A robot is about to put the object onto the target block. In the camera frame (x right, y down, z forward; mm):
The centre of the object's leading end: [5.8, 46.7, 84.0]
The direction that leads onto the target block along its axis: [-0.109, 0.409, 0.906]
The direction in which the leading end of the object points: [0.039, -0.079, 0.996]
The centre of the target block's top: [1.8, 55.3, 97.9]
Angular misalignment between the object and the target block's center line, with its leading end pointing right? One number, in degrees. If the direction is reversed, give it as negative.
8
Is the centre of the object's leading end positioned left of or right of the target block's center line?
right
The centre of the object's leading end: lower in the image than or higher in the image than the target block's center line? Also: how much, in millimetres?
higher, 2.1 mm
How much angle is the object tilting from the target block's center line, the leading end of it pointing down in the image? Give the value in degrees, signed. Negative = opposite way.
-29
